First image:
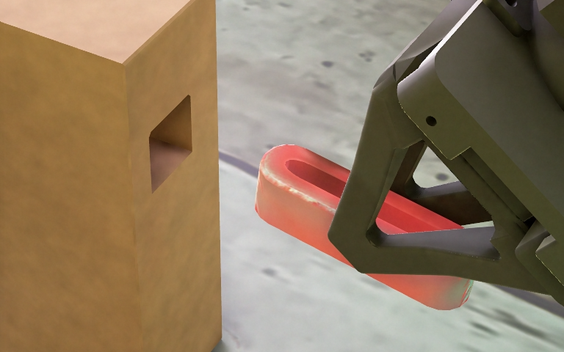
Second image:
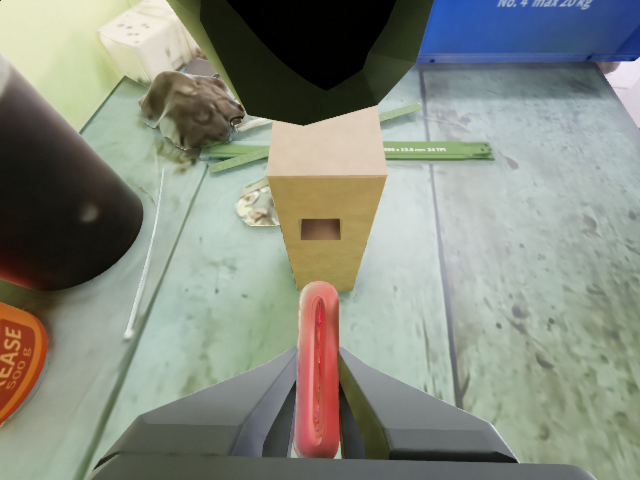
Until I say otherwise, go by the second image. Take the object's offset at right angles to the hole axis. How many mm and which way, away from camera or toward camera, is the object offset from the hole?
1.6 mm toward the camera.
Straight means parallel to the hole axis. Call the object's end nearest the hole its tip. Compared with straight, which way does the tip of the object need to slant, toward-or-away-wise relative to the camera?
Away from the camera
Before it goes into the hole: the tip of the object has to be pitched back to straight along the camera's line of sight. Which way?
Away from the lens
